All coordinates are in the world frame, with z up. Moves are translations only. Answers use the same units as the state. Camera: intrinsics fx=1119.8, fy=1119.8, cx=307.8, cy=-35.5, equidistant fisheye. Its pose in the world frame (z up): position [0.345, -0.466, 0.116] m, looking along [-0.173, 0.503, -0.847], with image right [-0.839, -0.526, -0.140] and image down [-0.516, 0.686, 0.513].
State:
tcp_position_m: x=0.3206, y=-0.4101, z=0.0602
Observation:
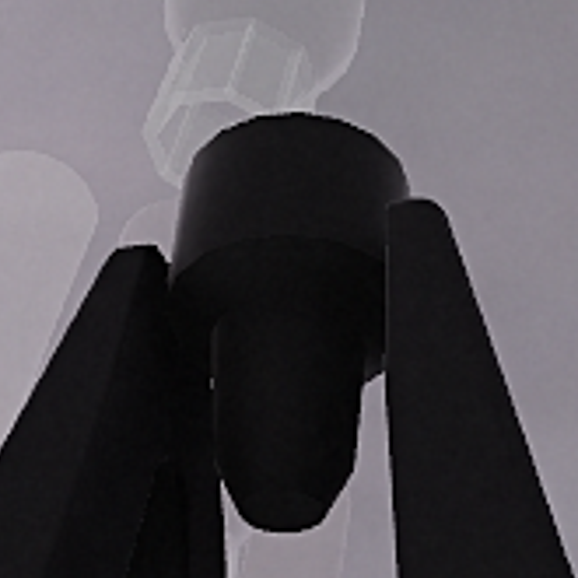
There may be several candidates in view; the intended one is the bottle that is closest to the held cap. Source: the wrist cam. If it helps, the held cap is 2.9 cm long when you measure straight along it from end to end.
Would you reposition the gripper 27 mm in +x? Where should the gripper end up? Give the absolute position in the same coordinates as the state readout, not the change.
x=0.3476, y=-0.4101, z=0.0602

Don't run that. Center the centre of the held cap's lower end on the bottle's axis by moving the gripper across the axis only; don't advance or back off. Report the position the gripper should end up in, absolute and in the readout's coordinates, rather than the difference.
x=0.3265, y=-0.4048, z=0.0602
